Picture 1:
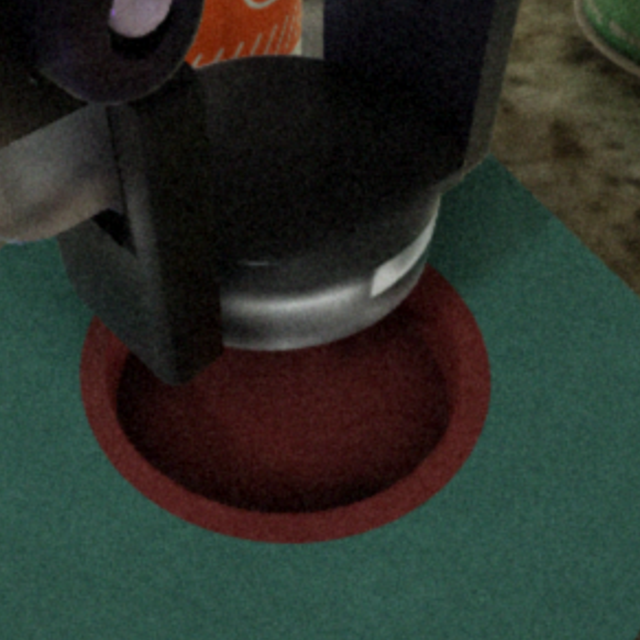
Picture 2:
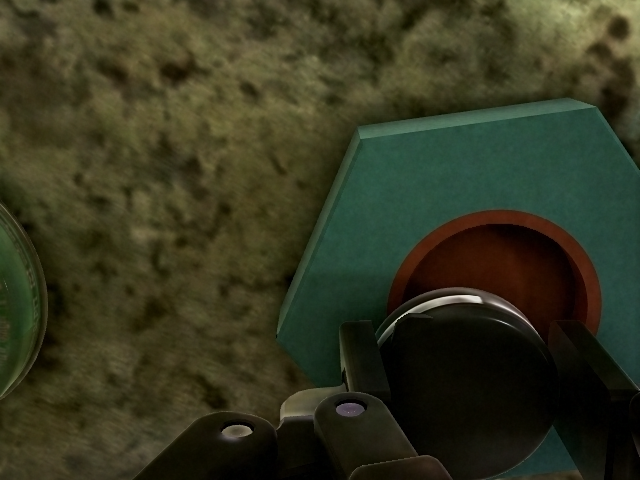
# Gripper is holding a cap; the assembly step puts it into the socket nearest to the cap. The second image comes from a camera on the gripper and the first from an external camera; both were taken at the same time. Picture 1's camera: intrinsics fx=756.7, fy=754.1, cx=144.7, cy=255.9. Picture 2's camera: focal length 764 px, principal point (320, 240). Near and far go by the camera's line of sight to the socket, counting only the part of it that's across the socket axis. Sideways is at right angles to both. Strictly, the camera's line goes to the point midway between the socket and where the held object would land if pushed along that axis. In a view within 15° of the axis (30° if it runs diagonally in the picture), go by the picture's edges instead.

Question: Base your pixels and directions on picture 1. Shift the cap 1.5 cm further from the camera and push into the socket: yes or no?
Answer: No. That move goes the wrong way. Shift the cap 1.5 cm nearer to the camera. Then slide it straight in.
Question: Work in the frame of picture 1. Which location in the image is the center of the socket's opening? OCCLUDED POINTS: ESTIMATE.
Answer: (275, 348)
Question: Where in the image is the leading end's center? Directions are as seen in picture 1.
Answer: (266, 228)
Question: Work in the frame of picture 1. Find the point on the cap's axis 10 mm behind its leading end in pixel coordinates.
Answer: (266, 169)
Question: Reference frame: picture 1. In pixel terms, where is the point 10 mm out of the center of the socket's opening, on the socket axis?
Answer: (274, 295)
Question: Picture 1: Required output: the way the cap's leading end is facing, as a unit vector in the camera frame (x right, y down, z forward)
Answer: [0.12, 0.69, 0.72]
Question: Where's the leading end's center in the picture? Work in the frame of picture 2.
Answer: (453, 371)
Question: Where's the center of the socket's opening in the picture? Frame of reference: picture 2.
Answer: (493, 313)
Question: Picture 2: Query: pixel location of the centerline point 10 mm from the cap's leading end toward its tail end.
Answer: (461, 391)
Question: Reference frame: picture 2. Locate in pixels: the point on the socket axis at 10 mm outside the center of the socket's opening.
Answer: (503, 330)
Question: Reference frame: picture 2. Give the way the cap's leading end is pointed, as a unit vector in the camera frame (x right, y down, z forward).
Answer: [0.01, -0.26, 0.97]
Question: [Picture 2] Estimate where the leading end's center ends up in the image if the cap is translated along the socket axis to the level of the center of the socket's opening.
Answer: (449, 358)
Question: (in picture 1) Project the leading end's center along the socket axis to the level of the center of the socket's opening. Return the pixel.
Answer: (267, 262)
